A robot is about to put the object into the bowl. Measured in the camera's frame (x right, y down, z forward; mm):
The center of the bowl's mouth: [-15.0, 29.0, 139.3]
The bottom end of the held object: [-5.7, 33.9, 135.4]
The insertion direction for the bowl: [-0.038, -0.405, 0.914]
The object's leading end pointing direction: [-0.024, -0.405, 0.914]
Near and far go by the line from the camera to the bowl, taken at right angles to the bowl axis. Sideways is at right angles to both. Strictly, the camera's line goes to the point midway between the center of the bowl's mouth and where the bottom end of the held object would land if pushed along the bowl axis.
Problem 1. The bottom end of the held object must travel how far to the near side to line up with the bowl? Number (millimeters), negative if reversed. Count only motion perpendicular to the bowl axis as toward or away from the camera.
2.2

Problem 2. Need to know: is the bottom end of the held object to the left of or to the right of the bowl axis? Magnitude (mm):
Right, 9.3 mm

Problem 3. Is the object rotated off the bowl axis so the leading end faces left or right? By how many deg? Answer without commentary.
Right, 1°
